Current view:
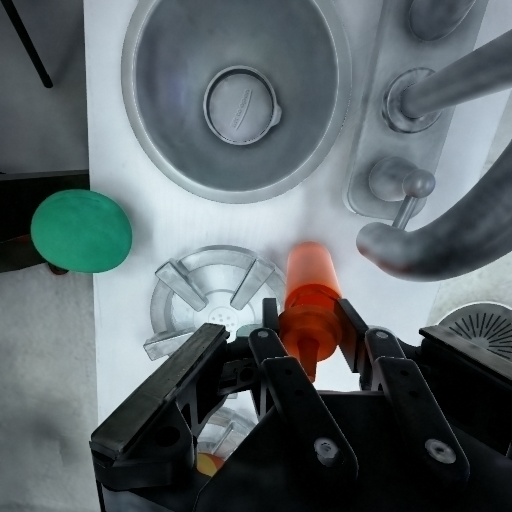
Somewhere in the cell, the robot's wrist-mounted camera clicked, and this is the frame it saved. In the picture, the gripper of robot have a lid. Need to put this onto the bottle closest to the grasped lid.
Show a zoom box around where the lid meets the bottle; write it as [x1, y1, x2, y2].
[220, 260, 380, 420]
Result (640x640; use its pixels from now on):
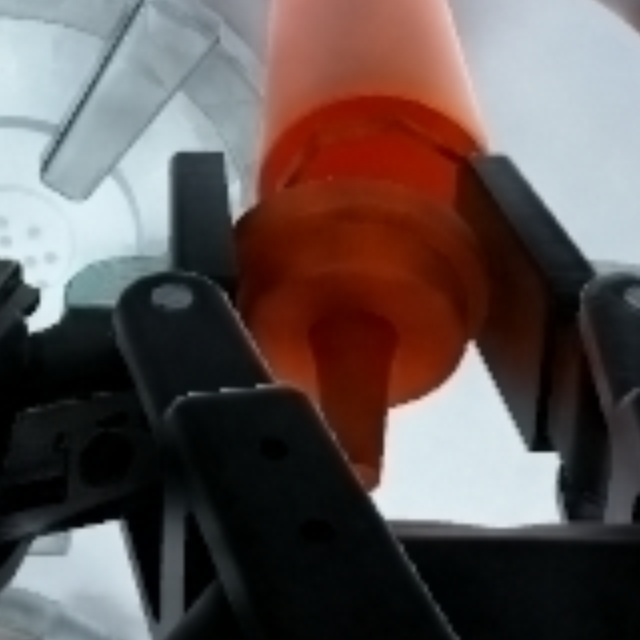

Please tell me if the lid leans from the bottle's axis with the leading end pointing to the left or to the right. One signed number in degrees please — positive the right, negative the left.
4

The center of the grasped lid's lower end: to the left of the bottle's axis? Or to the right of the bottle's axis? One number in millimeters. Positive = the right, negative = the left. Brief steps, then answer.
Leading end at [349, 271], bottle at [377, 214]
Gap along the axis ≈ 14.5 mm
Pushed straight on, it lands at [339, 218]
Its miss has a component of 37.3 px to the left
Scale that way ≈ 7.01 px/mm
Offset = 37.3 / 7.01 = 5.3 mm
Answer: -5.3

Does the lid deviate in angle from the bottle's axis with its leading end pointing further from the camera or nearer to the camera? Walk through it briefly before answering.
Leading end at [349, 271]
30 mm back along its center line: [368, 472]
If it were straight, that would be at [375, 418]
The difference has a component of 59.6 px further from the camera
At about 7.68 px/mm, that's 59.6 / 7.68 = 7.8 mm
Its tail end leans asin(7.8 / 30) = 15° that way, so its leading end points nearer to the camera
Answer: Nearer
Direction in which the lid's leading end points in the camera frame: [0.07, -0.54, 0.84]
